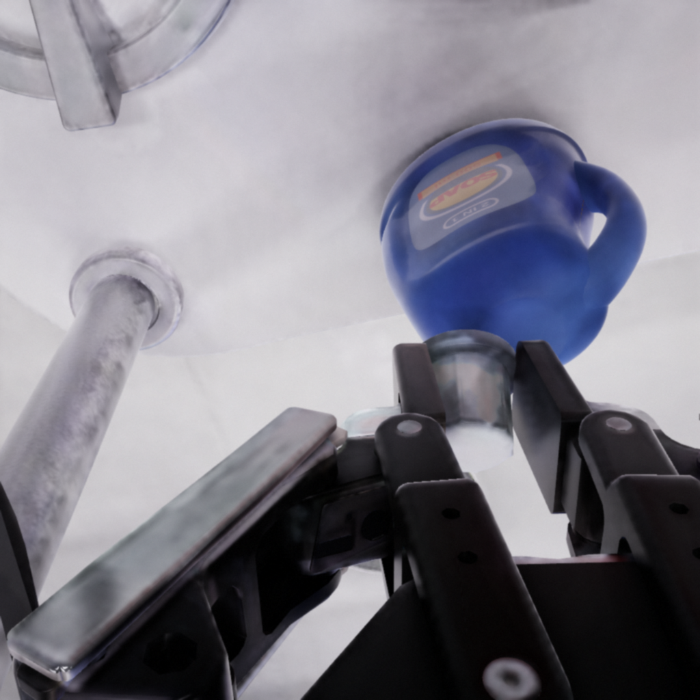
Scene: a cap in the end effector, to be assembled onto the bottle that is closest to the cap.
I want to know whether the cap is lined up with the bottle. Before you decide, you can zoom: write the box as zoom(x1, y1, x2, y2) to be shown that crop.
zoom(200, 120, 630, 550)
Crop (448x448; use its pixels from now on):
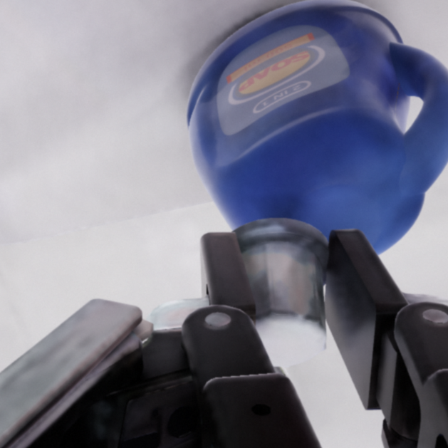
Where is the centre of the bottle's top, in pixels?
[337, 226]
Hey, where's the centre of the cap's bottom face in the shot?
[272, 256]
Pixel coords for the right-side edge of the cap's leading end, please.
[330, 245]
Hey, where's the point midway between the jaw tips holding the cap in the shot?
[278, 271]
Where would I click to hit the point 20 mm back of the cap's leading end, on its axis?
[278, 327]
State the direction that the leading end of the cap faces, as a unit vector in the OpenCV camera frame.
[0.04, -0.74, 0.67]
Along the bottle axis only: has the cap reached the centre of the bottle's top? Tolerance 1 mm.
No
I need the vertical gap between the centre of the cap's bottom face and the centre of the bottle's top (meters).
0.0129 m
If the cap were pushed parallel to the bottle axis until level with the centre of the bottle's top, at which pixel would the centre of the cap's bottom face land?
[266, 226]
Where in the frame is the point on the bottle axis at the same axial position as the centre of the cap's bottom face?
[348, 255]
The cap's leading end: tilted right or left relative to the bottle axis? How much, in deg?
Right, 6.9 degrees
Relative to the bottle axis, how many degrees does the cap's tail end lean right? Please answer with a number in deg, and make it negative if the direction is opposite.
-6.9
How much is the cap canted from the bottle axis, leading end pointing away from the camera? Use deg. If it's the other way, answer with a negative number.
-13.8
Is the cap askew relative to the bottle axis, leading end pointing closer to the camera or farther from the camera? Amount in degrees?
Closer, 13.8 degrees
